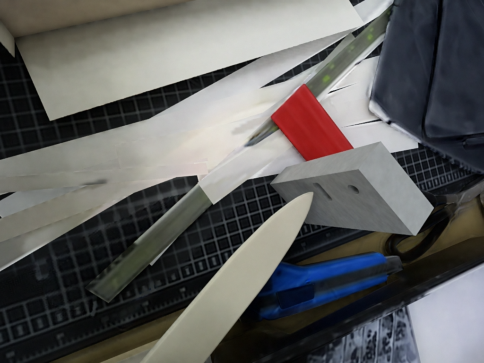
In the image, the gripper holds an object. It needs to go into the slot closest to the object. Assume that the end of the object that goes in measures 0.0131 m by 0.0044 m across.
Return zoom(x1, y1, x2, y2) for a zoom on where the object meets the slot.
zoom(260, 150, 370, 260)
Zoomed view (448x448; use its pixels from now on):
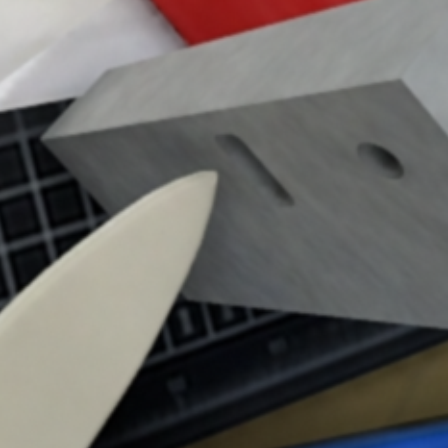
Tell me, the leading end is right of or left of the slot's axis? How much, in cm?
Left, 0.47 cm
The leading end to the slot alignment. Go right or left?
Right
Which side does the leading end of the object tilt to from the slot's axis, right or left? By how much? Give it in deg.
Left, 1°
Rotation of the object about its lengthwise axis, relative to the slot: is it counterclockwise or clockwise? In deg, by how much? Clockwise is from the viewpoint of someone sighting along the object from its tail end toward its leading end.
Counterclockwise, 2°
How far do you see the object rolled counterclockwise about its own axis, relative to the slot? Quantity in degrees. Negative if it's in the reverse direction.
2
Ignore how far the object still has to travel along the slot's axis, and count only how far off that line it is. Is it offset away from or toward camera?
Away
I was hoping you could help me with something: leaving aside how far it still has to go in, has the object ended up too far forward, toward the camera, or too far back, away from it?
back
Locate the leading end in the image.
(212, 171)
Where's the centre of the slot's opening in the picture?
(254, 170)
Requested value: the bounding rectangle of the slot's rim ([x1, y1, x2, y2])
[215, 133, 294, 206]
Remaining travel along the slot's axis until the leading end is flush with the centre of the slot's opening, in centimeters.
0.29 cm
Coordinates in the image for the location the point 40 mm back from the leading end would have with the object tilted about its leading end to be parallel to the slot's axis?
(46, 368)
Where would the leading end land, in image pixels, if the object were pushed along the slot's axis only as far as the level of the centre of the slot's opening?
(223, 158)
